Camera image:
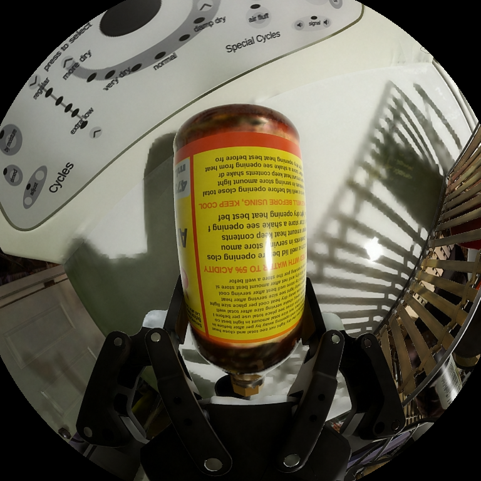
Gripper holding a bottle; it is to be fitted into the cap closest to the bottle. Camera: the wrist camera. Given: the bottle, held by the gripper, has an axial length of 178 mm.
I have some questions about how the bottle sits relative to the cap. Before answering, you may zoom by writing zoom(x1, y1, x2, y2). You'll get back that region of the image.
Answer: zoom(190, 300, 310, 420)
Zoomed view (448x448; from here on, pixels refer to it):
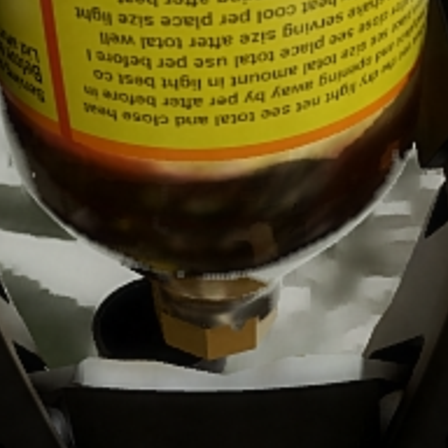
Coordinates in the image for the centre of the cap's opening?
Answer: (159, 321)
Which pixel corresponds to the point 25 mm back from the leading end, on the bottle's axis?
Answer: (211, 242)
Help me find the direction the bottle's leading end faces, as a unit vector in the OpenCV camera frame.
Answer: [0.05, 0.99, 0.13]
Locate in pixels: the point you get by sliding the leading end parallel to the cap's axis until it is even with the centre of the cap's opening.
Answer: (217, 332)
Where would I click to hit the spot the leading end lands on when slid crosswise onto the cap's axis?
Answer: (156, 304)
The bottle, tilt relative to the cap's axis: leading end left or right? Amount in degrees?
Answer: 1 degree left
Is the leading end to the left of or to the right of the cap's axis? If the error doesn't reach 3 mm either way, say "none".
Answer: right
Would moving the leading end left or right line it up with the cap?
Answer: left
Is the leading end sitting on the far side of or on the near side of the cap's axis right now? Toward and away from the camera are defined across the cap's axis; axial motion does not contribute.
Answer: near side
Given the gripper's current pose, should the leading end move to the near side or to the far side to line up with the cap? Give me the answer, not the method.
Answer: far side
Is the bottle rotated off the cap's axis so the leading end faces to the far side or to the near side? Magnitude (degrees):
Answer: 1 degree to the near side
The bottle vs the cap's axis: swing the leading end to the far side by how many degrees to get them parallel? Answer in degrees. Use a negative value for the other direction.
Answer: +1
